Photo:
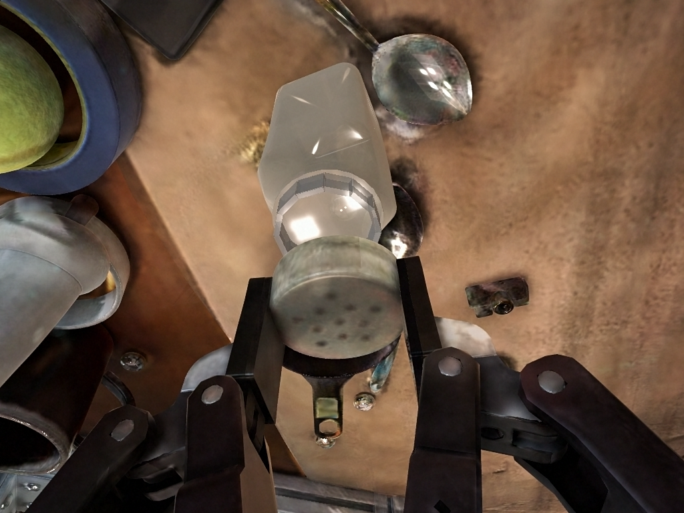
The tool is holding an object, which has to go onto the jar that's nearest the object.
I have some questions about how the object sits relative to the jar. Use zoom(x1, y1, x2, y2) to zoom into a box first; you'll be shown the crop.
zoom(220, 90, 460, 330)
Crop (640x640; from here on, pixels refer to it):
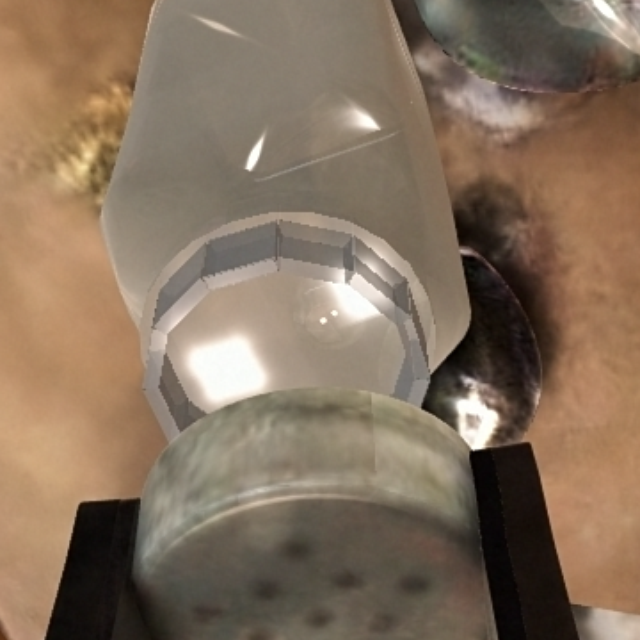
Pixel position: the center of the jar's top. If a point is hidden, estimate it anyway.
[286, 383]
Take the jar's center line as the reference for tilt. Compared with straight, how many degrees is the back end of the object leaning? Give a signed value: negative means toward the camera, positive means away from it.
+7°
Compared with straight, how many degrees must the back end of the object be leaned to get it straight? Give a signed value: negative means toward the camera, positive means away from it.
-7°
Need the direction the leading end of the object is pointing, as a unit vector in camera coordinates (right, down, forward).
[-0.02, -0.71, 0.70]
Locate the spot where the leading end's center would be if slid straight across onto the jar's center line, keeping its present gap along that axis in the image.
[283, 460]
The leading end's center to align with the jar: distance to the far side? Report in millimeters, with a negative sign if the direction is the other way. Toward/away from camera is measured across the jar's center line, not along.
-7.4
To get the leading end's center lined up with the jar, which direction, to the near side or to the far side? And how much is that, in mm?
7.4 mm to the near side
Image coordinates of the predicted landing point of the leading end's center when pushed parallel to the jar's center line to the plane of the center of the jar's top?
[315, 431]
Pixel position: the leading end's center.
[315, 509]
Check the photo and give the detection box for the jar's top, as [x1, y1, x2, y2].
[142, 259, 427, 491]
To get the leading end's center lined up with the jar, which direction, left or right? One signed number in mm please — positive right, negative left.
-3.8
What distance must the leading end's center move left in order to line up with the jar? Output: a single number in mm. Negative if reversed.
3.8
